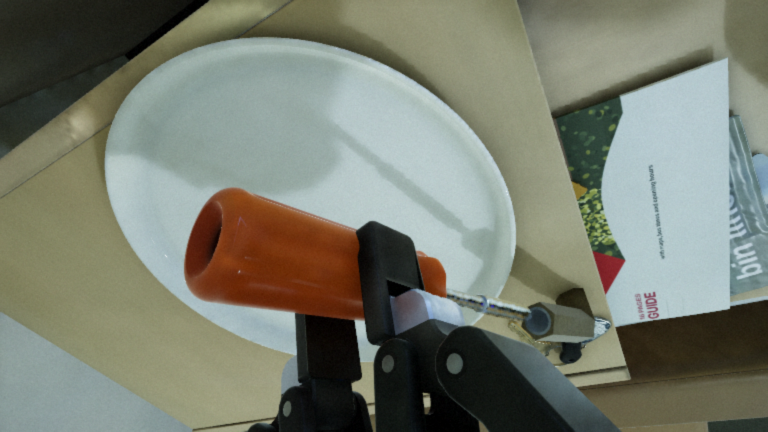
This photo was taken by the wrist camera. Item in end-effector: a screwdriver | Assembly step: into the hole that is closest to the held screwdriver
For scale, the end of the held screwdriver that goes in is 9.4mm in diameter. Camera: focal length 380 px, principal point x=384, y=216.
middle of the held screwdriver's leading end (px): x=531, y=315
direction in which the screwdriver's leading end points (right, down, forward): [0.69, 0.28, 0.67]
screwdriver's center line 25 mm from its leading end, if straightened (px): x=509, y=312
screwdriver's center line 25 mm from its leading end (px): x=511, y=310
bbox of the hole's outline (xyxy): [527, 309, 548, 332]
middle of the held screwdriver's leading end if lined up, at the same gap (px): x=537, y=320
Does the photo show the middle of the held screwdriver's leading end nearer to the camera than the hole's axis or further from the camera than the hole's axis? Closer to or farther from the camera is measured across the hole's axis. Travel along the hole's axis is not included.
further
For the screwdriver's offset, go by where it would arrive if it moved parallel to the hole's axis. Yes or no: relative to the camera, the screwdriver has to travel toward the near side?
Yes
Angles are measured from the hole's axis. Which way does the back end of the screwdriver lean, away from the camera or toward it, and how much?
Toward the camera, 3 degrees.
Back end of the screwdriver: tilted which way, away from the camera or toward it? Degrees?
Toward the camera, 3°
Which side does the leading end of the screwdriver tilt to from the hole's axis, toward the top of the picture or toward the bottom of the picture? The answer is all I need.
down
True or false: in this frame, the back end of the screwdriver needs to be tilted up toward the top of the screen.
False
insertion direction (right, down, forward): [0.73, 0.23, 0.64]
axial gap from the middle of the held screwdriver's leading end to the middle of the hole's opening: 0.3 mm
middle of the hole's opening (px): x=537, y=320
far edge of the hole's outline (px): x=526, y=319
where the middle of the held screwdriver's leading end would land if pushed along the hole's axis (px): x=531, y=315
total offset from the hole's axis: 4.4 mm
